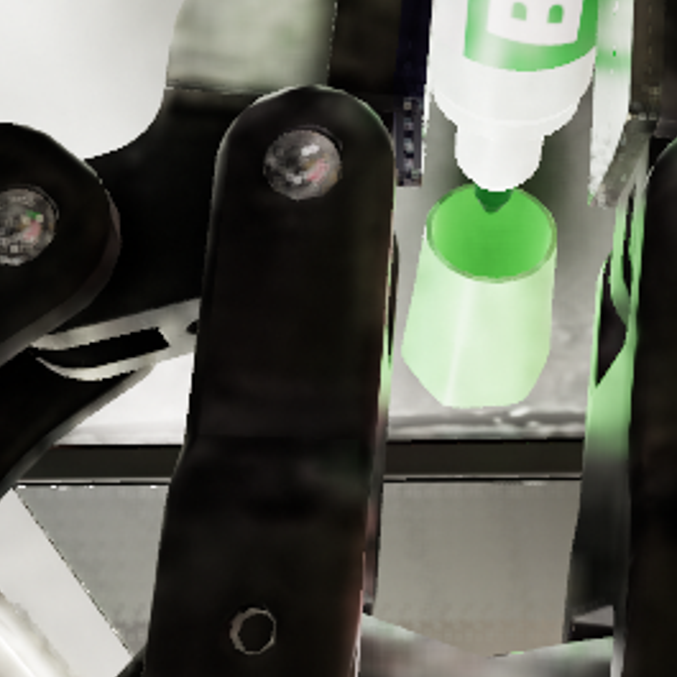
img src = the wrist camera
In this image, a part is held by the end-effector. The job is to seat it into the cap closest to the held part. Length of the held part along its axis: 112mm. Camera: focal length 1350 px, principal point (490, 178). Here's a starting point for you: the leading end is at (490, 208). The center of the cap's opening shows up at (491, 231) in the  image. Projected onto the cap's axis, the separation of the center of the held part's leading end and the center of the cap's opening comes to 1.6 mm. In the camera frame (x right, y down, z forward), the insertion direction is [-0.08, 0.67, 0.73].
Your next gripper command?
It's lined up and straight, so guide it straight in.

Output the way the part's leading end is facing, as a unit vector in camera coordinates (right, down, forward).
[-0.08, 0.67, 0.74]

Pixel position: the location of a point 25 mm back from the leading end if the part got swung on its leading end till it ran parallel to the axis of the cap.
(511, 46)

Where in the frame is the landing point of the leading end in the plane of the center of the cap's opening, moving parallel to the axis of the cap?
(489, 218)
